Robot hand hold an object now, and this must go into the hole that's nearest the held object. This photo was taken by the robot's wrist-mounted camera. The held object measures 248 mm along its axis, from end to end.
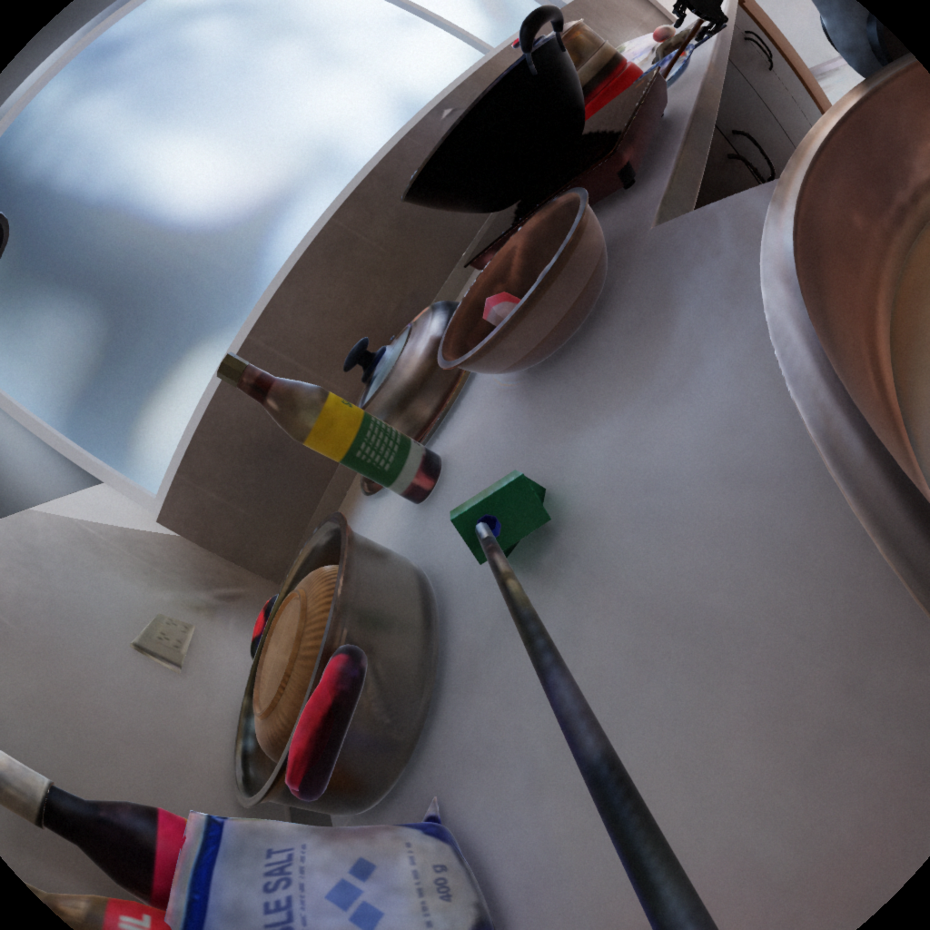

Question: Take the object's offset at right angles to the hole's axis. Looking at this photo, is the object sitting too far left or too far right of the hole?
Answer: It's sitting too far left.

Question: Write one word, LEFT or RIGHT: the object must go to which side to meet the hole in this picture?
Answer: RIGHT

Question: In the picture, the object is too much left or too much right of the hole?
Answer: Too much left

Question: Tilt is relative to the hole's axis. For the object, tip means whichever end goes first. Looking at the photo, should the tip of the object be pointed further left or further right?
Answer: It should be pointed further right.
